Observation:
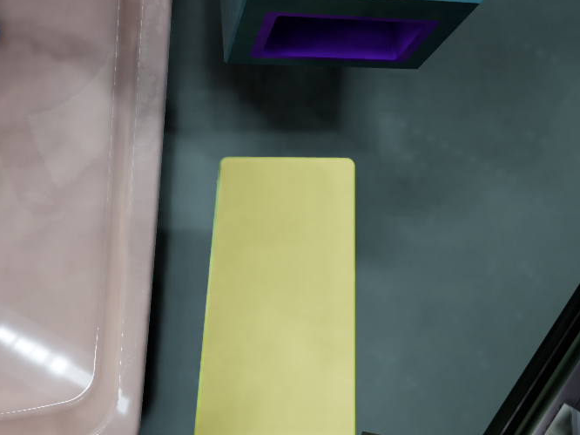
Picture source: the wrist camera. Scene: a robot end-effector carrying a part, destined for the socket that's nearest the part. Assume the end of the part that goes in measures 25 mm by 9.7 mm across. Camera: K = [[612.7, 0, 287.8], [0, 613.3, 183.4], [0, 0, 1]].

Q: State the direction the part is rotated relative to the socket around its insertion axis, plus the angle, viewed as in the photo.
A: counterclockwise, 17°
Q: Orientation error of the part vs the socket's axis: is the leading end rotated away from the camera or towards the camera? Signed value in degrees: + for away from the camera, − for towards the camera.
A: 7
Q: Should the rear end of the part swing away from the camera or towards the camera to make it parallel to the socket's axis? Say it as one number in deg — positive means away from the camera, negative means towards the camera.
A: 7
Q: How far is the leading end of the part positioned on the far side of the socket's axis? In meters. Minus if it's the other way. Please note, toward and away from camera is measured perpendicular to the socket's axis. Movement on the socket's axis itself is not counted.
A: -0.0017
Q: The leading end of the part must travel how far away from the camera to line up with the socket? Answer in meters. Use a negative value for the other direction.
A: 0.0017
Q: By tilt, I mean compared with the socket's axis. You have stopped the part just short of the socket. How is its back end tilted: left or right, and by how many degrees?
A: Left, 7°
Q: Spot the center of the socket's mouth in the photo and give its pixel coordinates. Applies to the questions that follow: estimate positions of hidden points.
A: (341, 39)
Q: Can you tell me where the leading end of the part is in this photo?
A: (288, 166)
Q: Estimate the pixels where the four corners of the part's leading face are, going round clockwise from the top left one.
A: (219, 155), (355, 156), (353, 177), (227, 176)
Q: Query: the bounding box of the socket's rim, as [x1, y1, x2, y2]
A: [260, 15, 427, 59]
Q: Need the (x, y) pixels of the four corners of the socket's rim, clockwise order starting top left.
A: (277, 15), (427, 23), (396, 59), (260, 55)
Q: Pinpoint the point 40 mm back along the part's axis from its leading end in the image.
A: (278, 388)
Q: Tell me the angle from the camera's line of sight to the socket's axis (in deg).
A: 62°
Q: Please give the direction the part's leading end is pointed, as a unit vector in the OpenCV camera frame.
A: [0.04, -0.92, 0.38]
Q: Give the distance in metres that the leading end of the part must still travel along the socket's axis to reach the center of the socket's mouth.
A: 0.0261 m
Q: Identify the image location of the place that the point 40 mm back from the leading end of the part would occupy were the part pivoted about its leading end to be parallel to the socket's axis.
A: (308, 387)
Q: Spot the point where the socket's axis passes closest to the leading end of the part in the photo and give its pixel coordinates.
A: (357, 161)
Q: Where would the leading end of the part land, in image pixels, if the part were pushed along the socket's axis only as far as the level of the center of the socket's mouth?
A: (276, 43)
